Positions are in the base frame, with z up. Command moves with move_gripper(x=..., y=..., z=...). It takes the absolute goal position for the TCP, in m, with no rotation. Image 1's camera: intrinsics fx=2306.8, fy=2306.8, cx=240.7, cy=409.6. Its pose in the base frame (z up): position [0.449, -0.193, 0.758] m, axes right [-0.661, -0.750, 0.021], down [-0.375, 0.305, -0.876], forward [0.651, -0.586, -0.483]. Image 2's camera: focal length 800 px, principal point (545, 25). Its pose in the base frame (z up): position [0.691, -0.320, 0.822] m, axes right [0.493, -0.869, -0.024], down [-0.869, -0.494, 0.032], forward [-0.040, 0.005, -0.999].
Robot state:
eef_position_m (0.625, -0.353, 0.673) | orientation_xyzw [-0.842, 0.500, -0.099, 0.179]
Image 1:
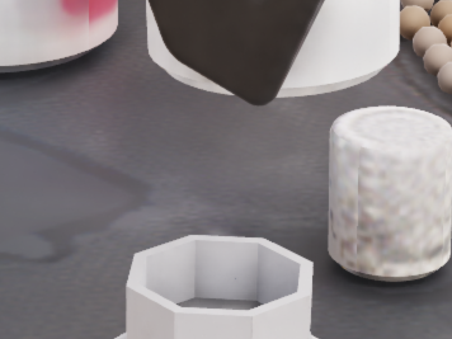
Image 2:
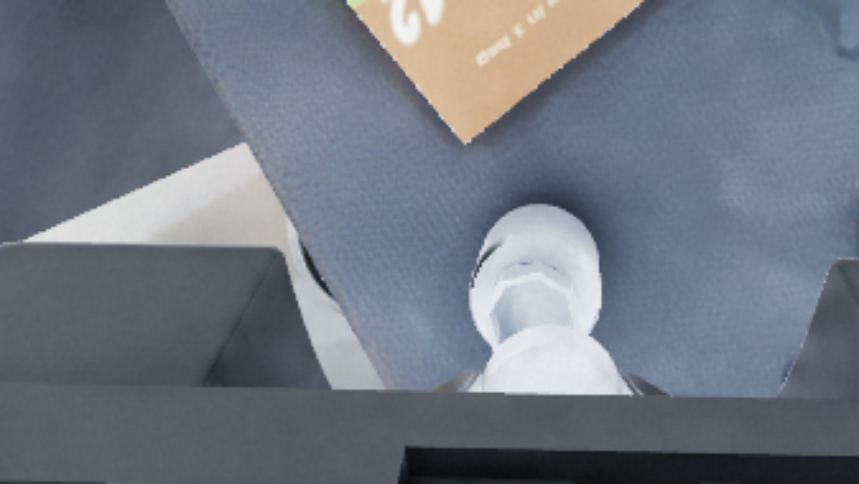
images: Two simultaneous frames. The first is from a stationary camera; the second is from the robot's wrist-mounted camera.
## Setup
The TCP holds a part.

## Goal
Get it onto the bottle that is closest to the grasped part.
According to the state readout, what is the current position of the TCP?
(0.625, -0.353, 0.673)
